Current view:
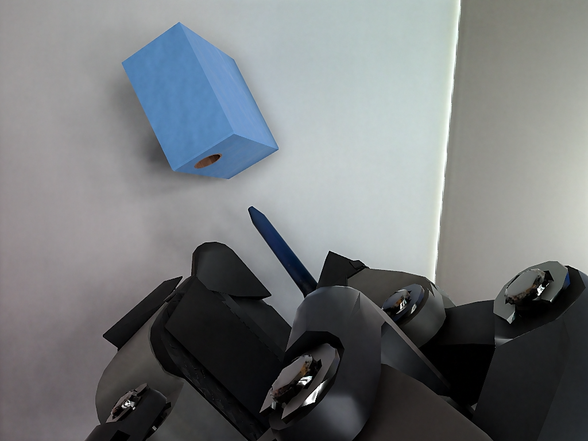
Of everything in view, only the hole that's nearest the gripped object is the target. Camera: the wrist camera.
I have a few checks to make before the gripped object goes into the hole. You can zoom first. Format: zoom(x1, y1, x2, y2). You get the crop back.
zoom(80, 100, 340, 360)
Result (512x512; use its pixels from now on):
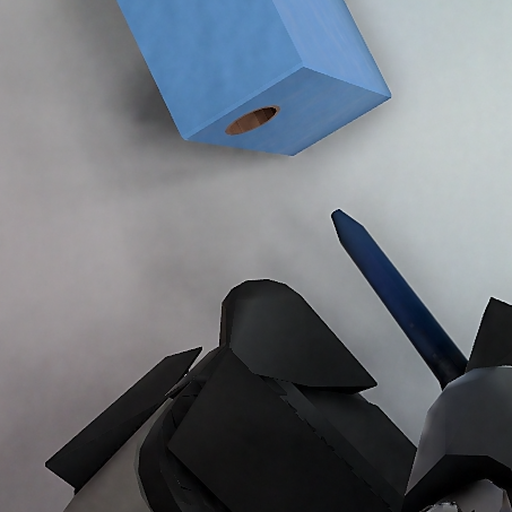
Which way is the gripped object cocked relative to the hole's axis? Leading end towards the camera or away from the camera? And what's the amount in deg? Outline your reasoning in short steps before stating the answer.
If it were straight, the gripped object would be seen about 80° from end-on
It's seen about 70° from end-on
Its back end leans 80 - 70 = 10° towards the camera, so its leading end points away from the camera
So: 10° away
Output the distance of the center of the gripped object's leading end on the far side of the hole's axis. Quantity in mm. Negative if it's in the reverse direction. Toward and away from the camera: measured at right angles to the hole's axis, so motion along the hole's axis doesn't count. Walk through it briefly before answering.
Leading end at (335, 212), hole at (252, 120)
Gap along the axis ≈ 16.7 mm
Pushed straight in, it lands at (282, 105)
Its miss has a component of 0.5 px towards the camera
Scale that way ≈ 2.13 px/mm
Offset = 0.5 / 2.13 = 0.2 mm
So: -0.2
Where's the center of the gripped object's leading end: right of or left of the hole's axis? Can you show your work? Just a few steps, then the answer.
Leading end at (335, 212), hole at (252, 120)
Gap along the axis ≈ 16.7 mm
Pushed straight in, it lands at (282, 105)
Its miss has a component of 33.3 px right
Scale that way ≈ 7.29 px/mm
Offset = 33.3 / 7.29 = 4.6 mm
So: Right
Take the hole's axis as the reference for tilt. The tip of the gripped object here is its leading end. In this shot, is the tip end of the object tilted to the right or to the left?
It's tilted to the left.
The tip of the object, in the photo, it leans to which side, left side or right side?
left
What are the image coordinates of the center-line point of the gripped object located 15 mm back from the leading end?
(399, 298)
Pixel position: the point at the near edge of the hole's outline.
(249, 113)
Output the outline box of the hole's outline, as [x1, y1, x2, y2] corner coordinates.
[228, 107, 276, 133]
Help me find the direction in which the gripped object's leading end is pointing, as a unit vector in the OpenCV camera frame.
[-0.59, -0.76, 0.29]
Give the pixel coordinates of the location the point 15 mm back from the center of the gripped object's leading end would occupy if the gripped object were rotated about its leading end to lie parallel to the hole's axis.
(384, 311)
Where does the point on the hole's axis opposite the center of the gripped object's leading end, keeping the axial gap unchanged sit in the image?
(305, 227)
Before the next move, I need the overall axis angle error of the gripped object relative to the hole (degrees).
14
